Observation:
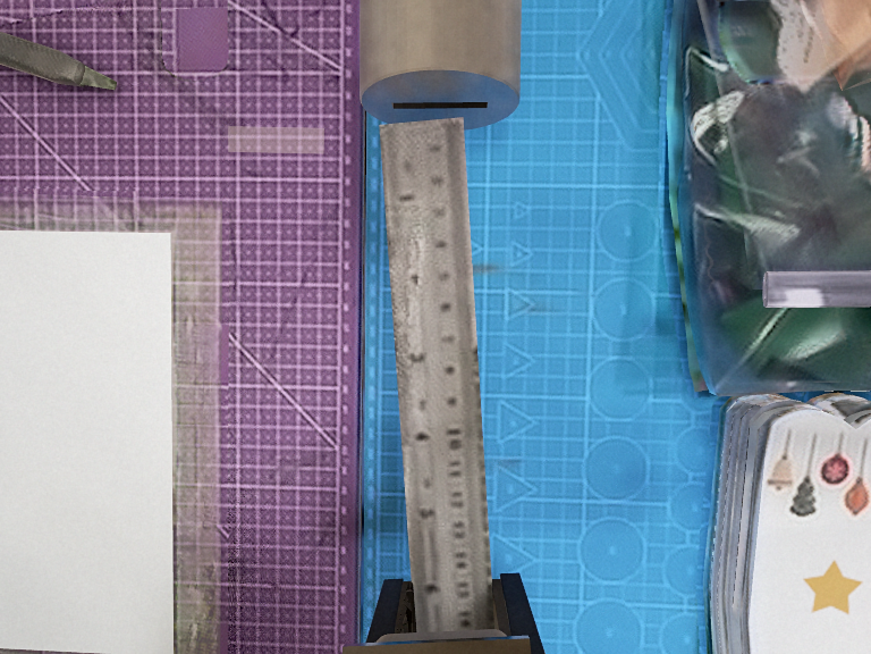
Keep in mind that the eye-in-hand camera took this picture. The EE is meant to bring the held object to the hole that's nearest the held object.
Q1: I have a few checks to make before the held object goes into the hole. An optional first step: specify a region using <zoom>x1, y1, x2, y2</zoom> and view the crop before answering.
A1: <zoom>230, 60, 570, 400</zoom>
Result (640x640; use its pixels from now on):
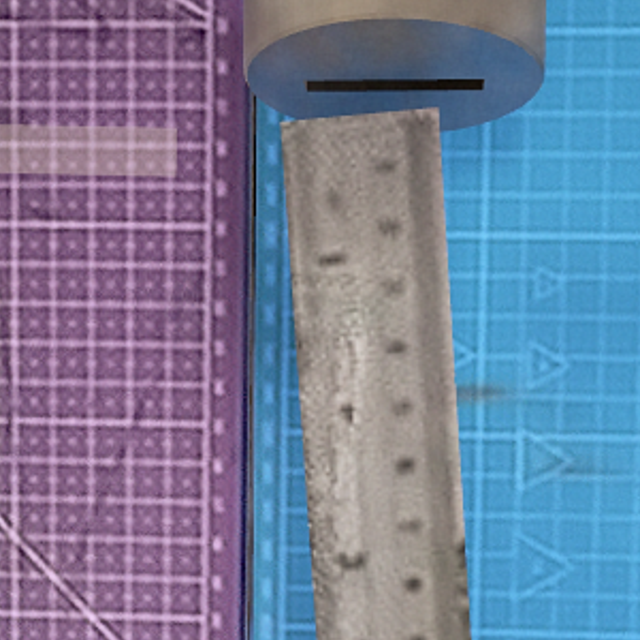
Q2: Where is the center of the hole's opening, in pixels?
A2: [394, 85]
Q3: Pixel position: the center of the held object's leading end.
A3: [359, 115]
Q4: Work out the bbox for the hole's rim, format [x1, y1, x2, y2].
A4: [303, 79, 484, 91]
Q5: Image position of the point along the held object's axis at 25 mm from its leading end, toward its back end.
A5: [369, 269]
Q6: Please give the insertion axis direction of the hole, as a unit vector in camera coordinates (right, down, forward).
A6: [0.01, -1.00, -0.05]
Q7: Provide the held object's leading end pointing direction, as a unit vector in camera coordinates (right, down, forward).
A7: [-0.07, -1.00, -0.05]
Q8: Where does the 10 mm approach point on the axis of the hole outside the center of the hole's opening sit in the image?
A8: [393, 146]
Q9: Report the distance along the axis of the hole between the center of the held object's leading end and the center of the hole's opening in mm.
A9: 5.6 mm
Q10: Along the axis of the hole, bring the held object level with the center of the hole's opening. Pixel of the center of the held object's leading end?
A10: [359, 81]
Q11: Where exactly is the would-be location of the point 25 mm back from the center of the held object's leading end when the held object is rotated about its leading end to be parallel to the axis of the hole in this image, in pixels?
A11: [357, 269]
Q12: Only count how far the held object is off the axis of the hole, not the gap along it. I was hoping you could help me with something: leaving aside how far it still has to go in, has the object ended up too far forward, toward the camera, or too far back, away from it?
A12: forward
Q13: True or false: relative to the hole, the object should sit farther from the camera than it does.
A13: True
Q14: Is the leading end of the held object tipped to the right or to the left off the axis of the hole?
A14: left
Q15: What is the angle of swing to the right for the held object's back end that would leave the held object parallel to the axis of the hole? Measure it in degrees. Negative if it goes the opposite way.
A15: -4
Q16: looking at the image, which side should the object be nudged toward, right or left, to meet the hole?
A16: right
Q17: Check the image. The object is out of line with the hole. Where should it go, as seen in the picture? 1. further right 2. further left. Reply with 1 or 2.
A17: 1
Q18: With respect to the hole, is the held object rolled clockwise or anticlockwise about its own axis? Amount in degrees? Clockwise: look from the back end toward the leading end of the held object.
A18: 1° anticlockwise
